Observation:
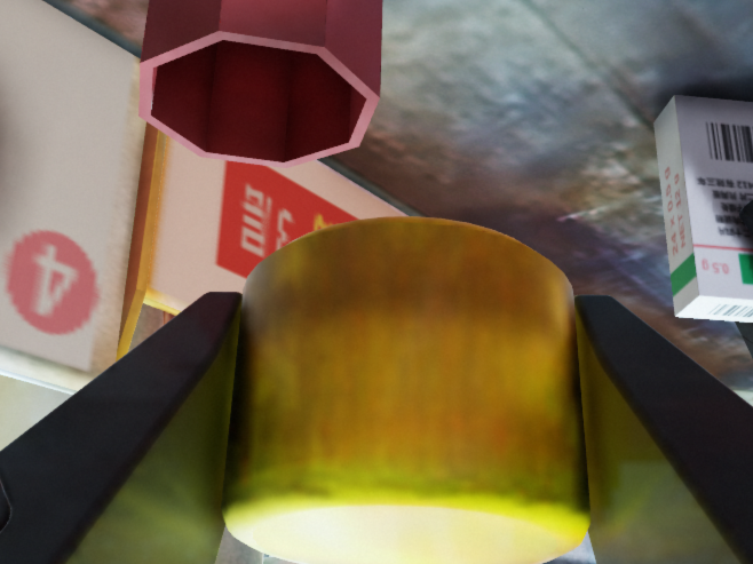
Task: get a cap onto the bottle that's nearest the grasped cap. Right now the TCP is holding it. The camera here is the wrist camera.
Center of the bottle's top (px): (256, 107)
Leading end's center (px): (407, 288)
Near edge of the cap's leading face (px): (424, 208)
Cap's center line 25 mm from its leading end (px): (403, 528)
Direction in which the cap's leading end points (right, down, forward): [0.04, -0.88, 0.48]
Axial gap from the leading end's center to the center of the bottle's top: 22.3 mm
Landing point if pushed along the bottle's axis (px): (409, 108)
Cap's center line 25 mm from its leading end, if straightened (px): (404, 532)
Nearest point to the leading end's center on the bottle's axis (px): (240, 285)
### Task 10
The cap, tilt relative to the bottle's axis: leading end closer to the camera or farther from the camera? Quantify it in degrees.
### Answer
Farther, 4°
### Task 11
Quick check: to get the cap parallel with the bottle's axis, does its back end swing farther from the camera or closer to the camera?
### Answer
Farther
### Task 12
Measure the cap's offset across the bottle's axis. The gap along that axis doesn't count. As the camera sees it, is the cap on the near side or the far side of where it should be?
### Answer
the near side
